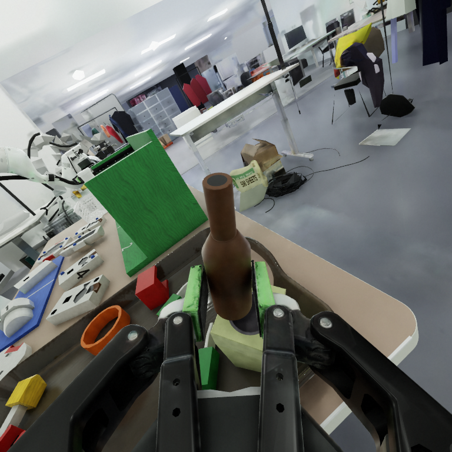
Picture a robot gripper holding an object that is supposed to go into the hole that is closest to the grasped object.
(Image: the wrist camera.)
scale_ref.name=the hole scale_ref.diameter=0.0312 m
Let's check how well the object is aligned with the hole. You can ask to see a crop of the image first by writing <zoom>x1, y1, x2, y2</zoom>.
<zoom>140, 180, 340, 380</zoom>
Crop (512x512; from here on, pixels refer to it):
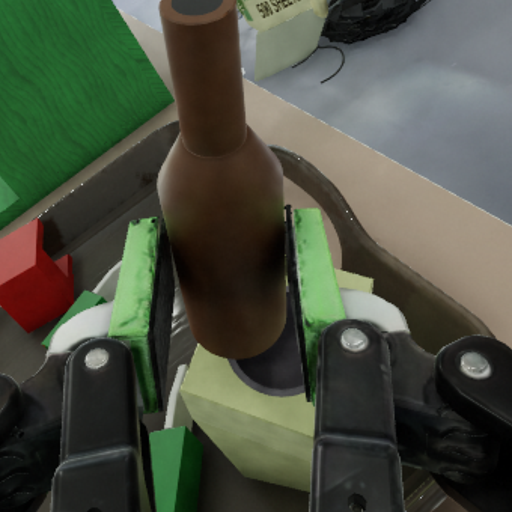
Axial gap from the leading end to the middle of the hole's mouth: 23.5 mm
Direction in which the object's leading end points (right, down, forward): [0.08, 0.73, 0.68]
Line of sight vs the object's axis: 29.6°
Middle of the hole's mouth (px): (280, 337)
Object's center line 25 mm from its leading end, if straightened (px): (227, 269)
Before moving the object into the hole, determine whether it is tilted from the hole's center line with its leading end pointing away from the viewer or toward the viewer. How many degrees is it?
Toward, 4.5°
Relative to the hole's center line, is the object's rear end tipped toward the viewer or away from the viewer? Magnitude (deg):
Away, 4.5°
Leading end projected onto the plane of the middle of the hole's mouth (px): (244, 345)
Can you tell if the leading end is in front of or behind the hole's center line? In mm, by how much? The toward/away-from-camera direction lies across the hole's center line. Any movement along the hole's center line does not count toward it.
In front, 0.5 mm
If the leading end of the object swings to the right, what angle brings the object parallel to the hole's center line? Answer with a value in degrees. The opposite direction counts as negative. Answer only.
2.3
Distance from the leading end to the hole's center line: 11.5 mm
